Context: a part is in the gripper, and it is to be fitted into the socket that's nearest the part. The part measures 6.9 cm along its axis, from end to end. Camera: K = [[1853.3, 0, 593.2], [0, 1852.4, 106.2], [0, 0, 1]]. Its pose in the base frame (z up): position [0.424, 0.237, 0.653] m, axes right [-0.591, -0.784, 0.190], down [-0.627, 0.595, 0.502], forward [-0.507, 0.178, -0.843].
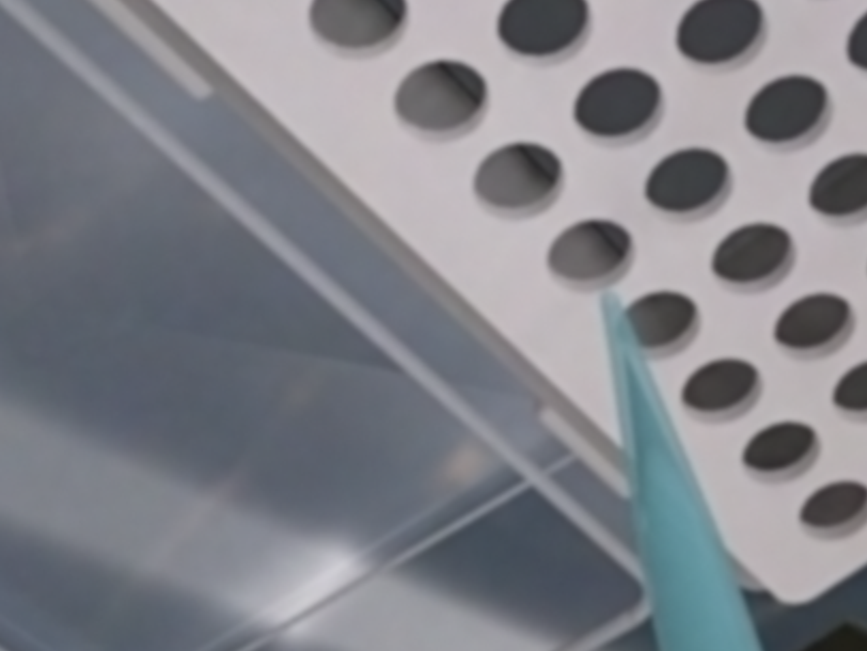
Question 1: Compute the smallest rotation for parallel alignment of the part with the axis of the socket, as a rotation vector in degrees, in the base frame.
[1, -1, 0]

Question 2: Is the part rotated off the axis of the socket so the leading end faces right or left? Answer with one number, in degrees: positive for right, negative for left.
+1

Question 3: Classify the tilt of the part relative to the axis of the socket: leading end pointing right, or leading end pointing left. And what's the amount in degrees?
right, 1°

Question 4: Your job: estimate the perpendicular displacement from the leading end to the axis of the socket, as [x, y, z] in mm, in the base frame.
[1.8, -0.4, 0.0]

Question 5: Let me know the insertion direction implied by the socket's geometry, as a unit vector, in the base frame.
[0.00, 0.00, -1.00]

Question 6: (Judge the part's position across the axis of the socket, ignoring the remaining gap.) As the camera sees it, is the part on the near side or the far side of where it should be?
the far side

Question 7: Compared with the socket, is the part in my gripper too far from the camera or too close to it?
It's too far from the camera.

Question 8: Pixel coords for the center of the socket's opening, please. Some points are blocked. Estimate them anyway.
(591, 257)

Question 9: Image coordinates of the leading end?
(608, 297)

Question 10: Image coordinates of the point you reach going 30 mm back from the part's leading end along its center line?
(680, 544)

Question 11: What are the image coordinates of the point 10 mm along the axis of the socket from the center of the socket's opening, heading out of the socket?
(614, 326)

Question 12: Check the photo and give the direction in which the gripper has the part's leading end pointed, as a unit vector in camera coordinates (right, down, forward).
[-0.16, -0.51, 0.85]

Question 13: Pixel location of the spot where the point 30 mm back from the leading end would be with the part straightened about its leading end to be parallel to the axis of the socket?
(690, 542)

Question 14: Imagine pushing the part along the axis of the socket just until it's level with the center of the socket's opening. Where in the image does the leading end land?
(600, 272)

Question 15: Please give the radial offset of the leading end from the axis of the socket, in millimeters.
1.8 mm
